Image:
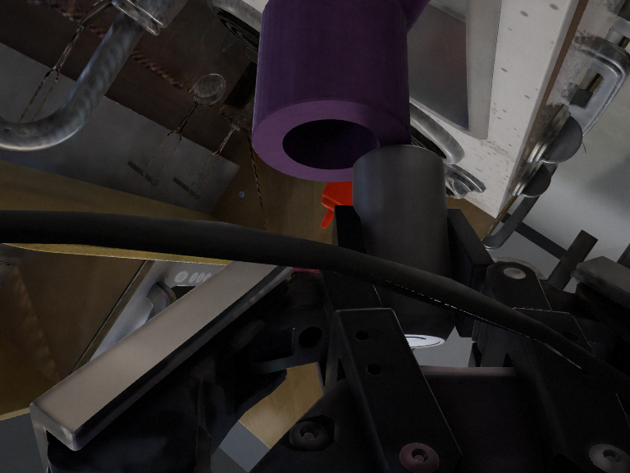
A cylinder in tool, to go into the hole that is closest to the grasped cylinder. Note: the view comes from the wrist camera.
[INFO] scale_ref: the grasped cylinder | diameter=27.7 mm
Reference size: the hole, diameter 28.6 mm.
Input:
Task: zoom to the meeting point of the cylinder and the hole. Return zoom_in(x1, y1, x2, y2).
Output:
zoom_in(240, 20, 600, 380)
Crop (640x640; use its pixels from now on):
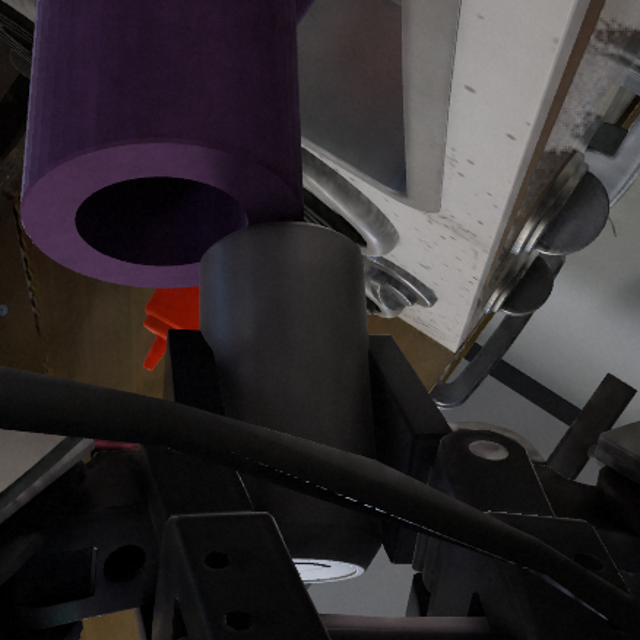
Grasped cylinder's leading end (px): (279, 255)
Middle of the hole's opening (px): (161, 225)
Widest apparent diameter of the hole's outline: 172 px
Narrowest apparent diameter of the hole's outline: 89 px
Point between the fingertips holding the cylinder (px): (275, 373)
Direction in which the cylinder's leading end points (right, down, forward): [0.02, -0.94, 0.35]
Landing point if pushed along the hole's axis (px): (279, 249)
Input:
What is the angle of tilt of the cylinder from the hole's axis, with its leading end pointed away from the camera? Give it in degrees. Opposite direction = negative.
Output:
-1
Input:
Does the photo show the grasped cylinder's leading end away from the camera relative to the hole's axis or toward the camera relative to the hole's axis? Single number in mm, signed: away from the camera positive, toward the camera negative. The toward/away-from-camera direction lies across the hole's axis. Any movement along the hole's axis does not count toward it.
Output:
+8.8
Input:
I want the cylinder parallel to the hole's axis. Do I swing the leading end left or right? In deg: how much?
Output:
0 deg
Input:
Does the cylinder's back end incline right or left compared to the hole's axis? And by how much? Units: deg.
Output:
0 deg
